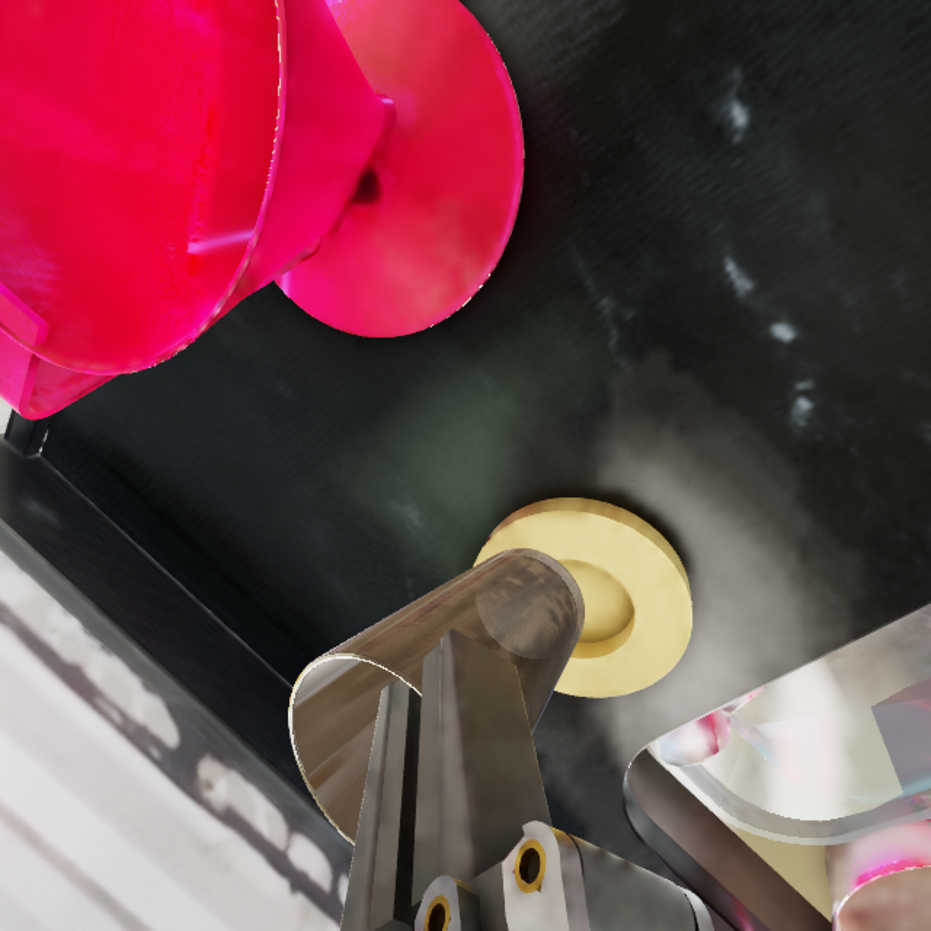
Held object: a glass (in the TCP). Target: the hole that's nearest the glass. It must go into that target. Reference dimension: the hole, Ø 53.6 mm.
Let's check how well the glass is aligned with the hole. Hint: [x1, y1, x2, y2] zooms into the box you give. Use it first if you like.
[300, 380, 660, 740]
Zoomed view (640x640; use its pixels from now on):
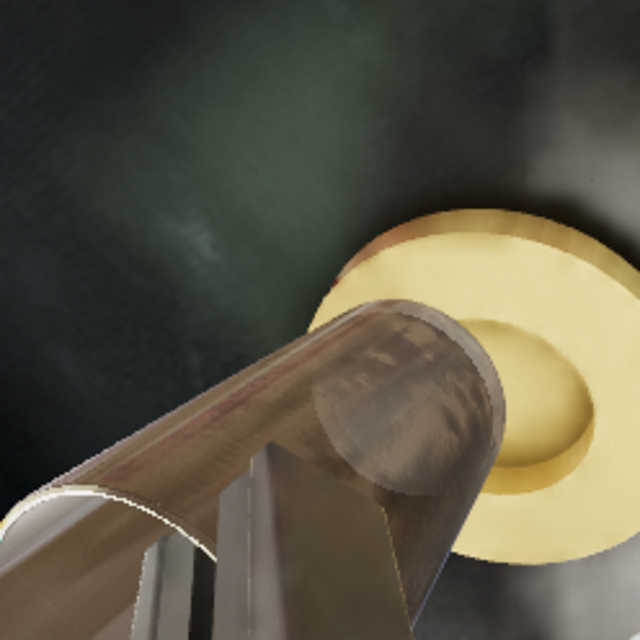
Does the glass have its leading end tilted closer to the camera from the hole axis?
no
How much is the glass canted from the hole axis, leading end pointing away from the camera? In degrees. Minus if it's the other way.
7.0
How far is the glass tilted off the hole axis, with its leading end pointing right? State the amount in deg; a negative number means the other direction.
12.2
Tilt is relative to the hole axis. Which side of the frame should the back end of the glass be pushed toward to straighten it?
Right
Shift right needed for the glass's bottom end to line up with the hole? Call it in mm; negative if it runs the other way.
19.5
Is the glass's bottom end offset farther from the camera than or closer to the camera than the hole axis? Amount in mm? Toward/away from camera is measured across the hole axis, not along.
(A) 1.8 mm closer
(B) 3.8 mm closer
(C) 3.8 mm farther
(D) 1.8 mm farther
B
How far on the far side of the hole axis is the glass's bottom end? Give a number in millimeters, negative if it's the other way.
-3.8
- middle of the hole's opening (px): (486,409)
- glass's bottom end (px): (409,393)
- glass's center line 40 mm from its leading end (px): (339,467)
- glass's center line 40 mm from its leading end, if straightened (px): (371,500)
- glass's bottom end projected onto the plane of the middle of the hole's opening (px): (416,374)
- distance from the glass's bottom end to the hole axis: 19.8 mm
